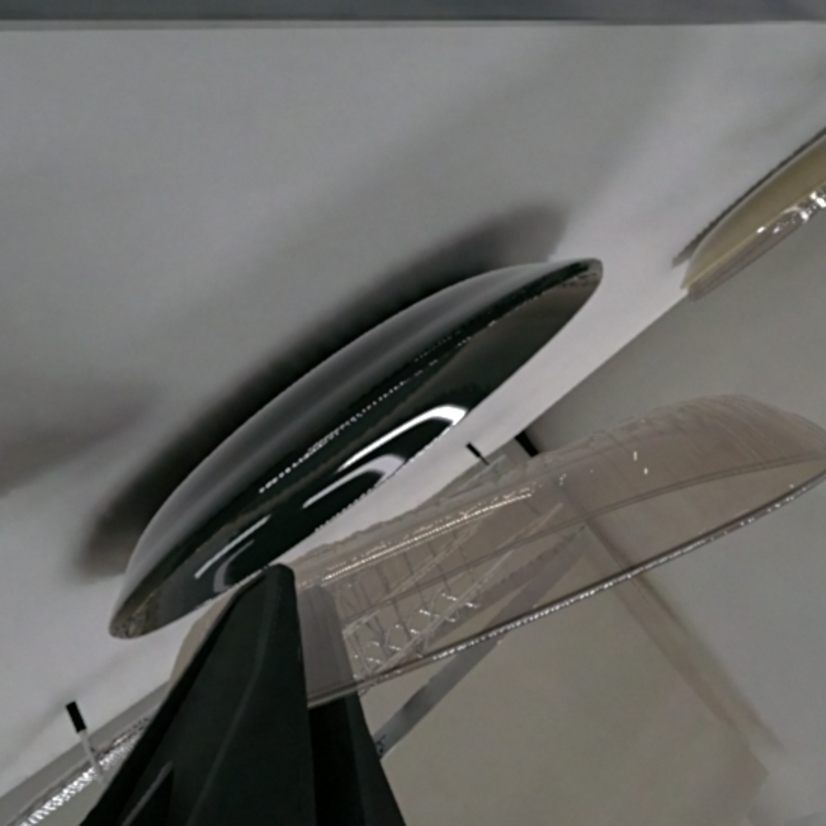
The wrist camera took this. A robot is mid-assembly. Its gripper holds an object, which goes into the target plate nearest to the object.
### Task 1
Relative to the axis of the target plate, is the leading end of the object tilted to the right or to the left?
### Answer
Right

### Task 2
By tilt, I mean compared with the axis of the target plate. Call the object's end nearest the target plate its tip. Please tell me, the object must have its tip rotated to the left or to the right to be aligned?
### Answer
To the left.

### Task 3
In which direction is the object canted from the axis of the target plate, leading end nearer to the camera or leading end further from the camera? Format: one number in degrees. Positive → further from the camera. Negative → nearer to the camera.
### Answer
-1

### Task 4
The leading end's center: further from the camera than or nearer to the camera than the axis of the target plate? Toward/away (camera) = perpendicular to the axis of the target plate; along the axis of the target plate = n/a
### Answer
Nearer

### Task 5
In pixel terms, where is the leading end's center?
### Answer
(452,493)

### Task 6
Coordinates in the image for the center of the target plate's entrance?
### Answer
(373,457)

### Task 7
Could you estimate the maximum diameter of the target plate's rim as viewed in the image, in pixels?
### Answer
584 px

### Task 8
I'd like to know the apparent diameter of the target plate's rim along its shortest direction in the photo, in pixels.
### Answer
68 px

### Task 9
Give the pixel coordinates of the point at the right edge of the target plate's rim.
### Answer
(592,290)

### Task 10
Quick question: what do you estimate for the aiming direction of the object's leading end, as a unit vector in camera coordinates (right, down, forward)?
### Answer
[-0.38, -0.91, 0.14]

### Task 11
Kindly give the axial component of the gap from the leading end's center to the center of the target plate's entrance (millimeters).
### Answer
21.1 mm

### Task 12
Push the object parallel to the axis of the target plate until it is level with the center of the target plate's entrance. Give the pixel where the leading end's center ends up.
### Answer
(397,421)

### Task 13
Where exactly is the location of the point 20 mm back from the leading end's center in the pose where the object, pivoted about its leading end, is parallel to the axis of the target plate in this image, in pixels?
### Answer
(506,564)

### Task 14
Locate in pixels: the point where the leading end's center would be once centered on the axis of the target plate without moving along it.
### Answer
(421,521)
